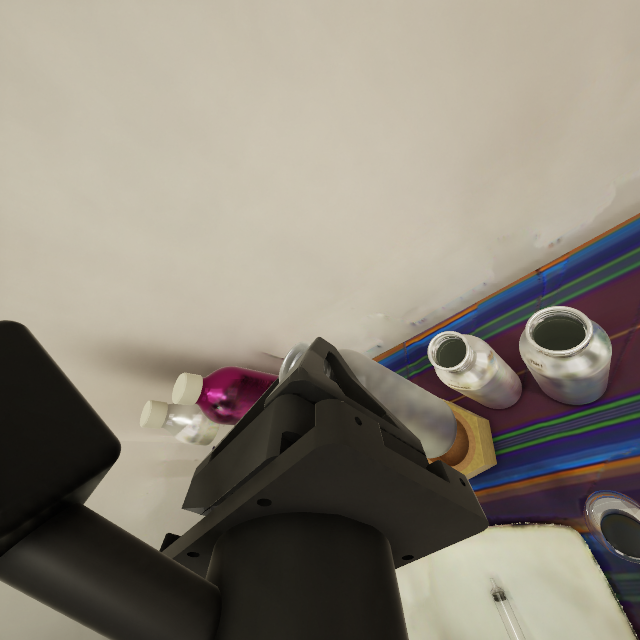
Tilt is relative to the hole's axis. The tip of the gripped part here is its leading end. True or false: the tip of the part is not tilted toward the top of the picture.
True

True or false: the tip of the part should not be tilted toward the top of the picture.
False

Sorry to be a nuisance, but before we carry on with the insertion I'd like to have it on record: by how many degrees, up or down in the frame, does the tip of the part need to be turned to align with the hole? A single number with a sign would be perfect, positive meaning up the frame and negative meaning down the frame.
+7.5°

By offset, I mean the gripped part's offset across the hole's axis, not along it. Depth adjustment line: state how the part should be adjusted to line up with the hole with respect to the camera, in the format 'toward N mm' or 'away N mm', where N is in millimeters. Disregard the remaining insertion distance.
away 22.6 mm

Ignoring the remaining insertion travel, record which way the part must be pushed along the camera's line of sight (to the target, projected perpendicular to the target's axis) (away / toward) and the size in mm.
Away, 22.6 mm

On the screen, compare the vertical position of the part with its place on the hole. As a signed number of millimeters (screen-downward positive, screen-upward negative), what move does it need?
+10.0 mm

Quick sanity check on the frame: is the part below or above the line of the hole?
Above

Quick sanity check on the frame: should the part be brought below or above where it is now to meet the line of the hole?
Below

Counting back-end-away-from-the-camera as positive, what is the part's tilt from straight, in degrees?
5.1 degrees

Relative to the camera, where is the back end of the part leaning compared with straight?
Away from the camera
